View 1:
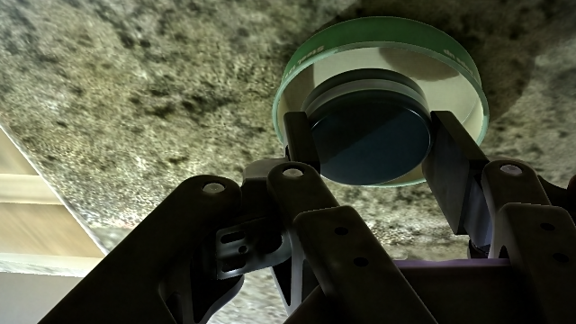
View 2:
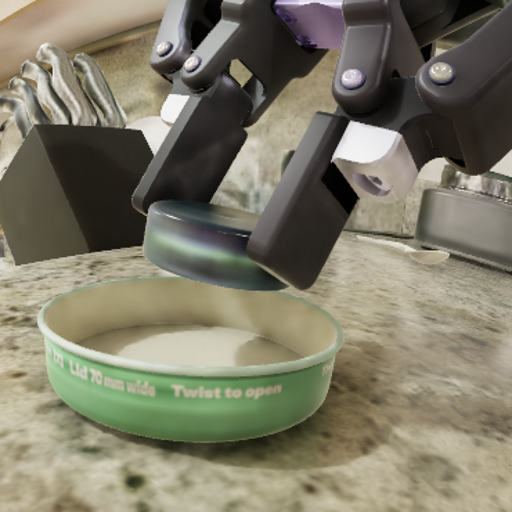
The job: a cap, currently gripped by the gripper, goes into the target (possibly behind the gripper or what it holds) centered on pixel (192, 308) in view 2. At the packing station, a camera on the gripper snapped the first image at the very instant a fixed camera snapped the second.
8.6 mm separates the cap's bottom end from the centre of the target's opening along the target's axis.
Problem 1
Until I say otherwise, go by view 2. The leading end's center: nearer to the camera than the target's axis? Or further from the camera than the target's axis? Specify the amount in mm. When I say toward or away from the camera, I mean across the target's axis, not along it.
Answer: 14 mm further

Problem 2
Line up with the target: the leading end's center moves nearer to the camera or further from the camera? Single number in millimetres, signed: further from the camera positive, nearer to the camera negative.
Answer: -14

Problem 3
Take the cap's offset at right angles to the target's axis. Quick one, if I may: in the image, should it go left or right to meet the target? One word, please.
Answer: left

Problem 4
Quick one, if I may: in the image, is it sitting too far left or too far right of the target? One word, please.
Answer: right

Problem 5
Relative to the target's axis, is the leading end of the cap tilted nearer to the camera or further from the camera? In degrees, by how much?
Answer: 4° further

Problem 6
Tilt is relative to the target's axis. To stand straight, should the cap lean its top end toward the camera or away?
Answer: away

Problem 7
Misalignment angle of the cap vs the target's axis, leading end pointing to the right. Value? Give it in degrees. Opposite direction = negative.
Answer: -7

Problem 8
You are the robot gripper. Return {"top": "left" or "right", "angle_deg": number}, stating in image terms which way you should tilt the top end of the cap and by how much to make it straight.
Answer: {"top": "left", "angle_deg": 7}
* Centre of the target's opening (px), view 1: [376, 126]
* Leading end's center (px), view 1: [362, 115]
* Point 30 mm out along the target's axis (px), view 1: [373, 198]
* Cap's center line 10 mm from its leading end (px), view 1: [366, 139]
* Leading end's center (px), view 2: [218, 264]
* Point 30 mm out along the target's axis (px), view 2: [197, 182]
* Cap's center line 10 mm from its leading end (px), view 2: [225, 228]
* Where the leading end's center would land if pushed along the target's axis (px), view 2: [215, 295]
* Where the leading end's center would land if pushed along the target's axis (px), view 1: [364, 96]

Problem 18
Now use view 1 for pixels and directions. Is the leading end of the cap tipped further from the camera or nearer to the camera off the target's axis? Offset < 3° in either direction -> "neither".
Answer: neither
